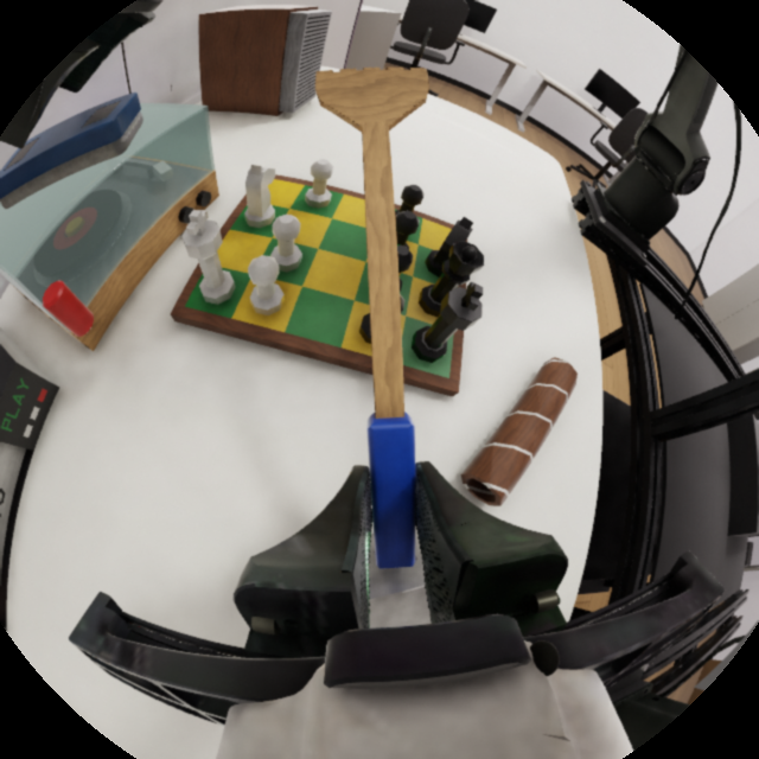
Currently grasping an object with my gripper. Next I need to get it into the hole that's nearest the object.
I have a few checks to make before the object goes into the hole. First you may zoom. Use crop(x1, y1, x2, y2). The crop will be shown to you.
crop(270, 450, 490, 670)
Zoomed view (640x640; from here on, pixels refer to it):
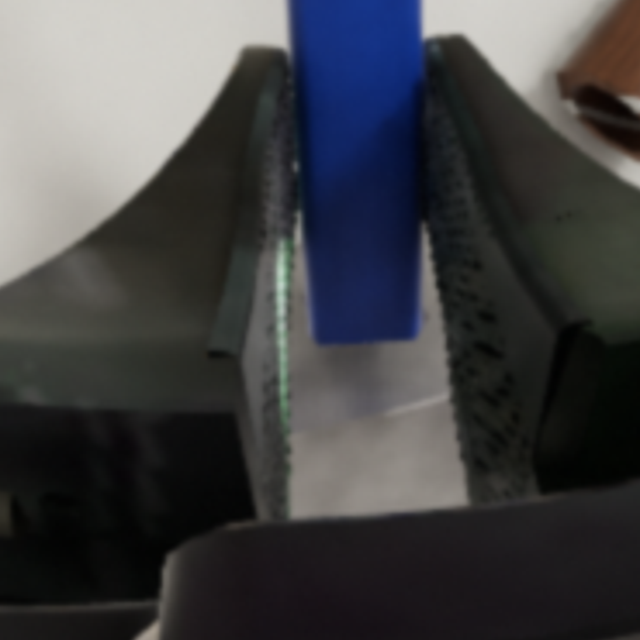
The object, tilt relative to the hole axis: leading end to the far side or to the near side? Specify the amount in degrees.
near side, 1.1 degrees
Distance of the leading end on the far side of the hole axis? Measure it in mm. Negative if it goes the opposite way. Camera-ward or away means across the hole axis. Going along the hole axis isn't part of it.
-8
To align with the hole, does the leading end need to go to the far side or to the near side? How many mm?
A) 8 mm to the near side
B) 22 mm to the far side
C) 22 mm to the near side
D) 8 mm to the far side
D
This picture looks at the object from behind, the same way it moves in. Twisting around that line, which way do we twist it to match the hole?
Counterclockwise.
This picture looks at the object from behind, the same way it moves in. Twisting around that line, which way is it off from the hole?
Clockwise.
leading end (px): [363, 319]
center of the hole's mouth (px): [364, 307]
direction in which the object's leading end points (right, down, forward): [0.05, 0.99, 0.16]
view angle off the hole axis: 47.1 degrees
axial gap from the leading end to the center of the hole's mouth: 5 mm
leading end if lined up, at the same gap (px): [363, 284]
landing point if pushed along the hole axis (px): [364, 342]
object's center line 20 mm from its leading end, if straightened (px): [362, 216]
